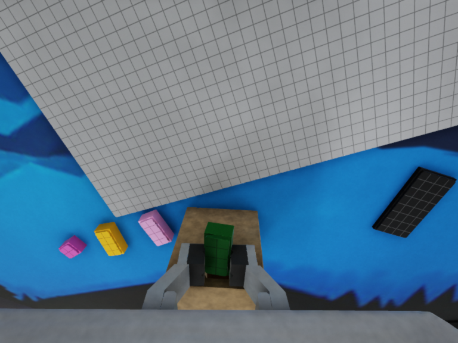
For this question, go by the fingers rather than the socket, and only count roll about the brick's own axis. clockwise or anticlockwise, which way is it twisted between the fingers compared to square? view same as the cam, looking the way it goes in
clockwise
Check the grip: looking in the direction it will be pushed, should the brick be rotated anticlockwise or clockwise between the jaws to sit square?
It should be rotated anticlockwise between the jaws.
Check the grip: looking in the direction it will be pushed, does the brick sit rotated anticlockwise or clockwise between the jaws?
It sits rotated clockwise between the jaws.
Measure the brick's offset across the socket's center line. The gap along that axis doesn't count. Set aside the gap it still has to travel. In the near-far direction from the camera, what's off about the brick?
It's too near the camera.
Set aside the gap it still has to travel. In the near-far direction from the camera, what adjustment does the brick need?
Move it farther from the camera.
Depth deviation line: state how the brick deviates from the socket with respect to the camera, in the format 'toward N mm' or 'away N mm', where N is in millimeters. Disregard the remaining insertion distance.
toward 3 mm
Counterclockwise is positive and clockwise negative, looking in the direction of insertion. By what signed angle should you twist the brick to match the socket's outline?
+7°
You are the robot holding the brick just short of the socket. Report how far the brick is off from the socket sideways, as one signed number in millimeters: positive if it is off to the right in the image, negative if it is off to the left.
-2 mm
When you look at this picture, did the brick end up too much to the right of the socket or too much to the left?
left
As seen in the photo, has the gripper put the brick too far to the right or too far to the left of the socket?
It has put it too far to the left.
